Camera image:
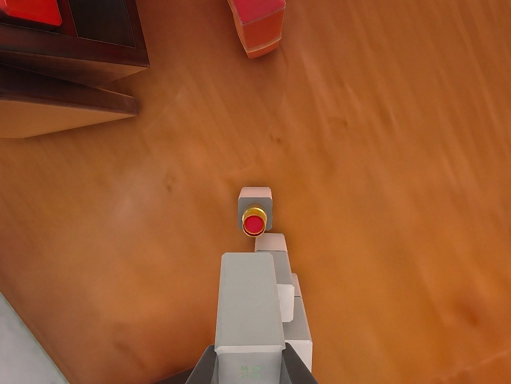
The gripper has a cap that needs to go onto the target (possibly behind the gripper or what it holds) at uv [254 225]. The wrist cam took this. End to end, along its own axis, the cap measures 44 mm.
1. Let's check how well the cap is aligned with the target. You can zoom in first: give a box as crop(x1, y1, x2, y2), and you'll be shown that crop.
crop(170, 130, 410, 370)
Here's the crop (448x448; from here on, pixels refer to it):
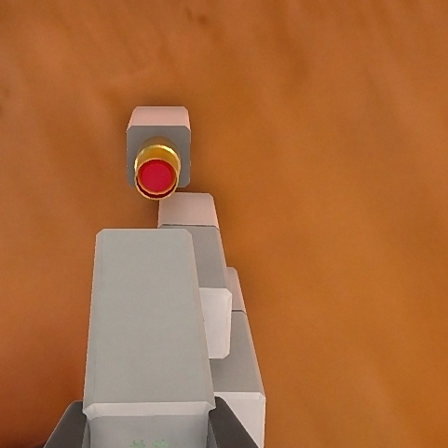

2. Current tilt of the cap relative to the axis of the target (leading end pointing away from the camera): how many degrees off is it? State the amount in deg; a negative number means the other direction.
-16

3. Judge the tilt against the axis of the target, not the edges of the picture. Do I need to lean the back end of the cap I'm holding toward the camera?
Yes.

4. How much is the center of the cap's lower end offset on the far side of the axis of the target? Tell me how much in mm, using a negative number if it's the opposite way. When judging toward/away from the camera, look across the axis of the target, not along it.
7.8

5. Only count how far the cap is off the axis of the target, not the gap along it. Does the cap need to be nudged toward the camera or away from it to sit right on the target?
Toward it

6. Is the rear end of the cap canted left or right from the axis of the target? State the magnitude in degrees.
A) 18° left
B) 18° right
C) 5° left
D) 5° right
D

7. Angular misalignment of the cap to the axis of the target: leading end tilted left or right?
left

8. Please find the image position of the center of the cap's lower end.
[143, 265]

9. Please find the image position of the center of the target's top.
[156, 178]

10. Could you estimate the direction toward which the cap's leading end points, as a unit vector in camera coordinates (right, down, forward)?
[-0.04, -0.48, 0.88]

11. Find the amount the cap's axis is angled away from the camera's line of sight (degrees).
43

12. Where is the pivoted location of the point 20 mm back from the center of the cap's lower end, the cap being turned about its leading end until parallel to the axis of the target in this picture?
[138, 311]

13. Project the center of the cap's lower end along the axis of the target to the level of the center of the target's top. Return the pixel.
[150, 203]

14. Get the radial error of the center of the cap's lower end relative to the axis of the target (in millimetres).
7.9
